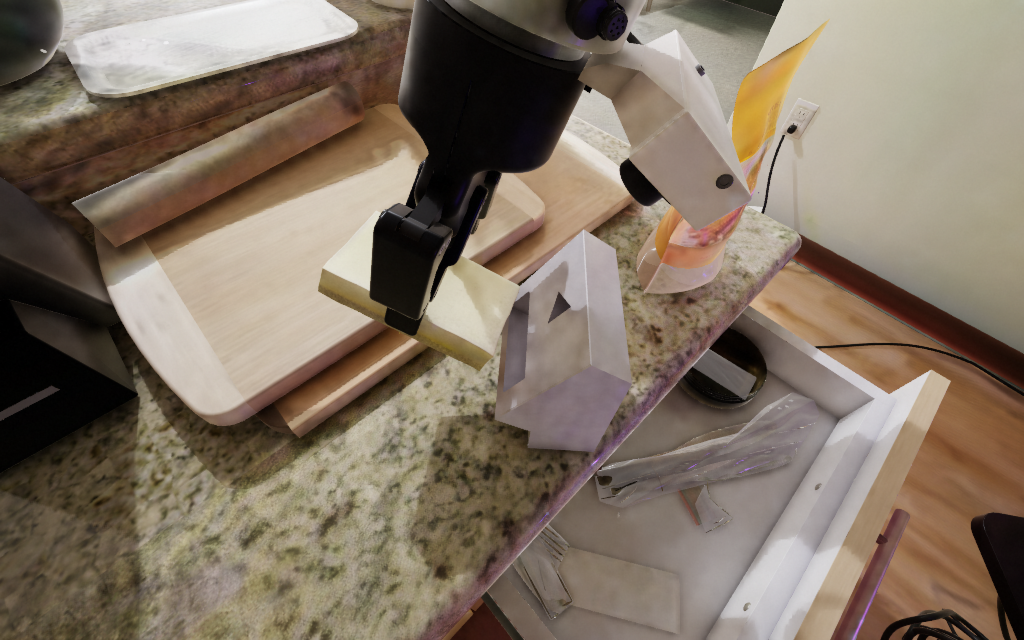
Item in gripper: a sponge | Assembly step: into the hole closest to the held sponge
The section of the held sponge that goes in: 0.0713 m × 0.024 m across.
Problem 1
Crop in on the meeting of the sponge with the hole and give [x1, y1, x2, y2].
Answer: [290, 180, 560, 450]
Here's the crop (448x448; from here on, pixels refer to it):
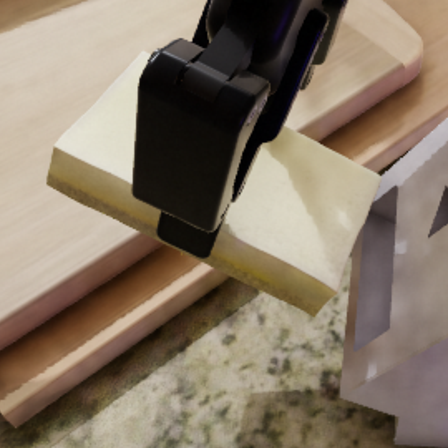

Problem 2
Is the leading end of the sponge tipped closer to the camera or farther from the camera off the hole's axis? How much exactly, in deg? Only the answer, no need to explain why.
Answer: closer, 18°

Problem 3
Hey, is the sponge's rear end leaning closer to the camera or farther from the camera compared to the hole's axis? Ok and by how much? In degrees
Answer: farther, 18°

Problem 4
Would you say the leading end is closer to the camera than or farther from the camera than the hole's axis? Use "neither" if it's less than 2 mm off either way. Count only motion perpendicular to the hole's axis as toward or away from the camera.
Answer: farther

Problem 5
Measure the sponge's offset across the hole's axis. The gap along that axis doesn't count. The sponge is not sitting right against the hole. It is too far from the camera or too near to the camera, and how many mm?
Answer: Too far from the camera, by 5.2 mm.

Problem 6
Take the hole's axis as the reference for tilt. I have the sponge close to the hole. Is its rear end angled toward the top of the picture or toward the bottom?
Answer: Top

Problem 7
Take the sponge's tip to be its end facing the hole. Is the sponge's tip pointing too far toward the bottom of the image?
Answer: Yes

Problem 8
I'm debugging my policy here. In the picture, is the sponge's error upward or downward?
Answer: Upward

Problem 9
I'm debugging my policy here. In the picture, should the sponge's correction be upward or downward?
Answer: Downward

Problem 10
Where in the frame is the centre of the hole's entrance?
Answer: [376, 263]

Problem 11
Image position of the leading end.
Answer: [353, 244]

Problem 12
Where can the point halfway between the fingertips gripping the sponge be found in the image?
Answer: [217, 197]

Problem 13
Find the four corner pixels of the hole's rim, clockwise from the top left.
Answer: [364, 209], [398, 181], [391, 329], [353, 353]

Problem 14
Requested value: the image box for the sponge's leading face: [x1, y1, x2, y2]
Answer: [318, 175, 384, 321]

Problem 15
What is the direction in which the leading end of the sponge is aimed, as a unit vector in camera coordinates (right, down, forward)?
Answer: [0.88, 0.46, 0.12]

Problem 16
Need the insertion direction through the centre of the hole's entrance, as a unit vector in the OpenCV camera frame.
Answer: [0.82, 0.38, 0.43]

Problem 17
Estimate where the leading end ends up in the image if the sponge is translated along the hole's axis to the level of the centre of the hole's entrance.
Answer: [374, 253]

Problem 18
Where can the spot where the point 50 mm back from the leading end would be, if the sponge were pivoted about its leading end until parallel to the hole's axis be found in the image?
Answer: [245, 195]
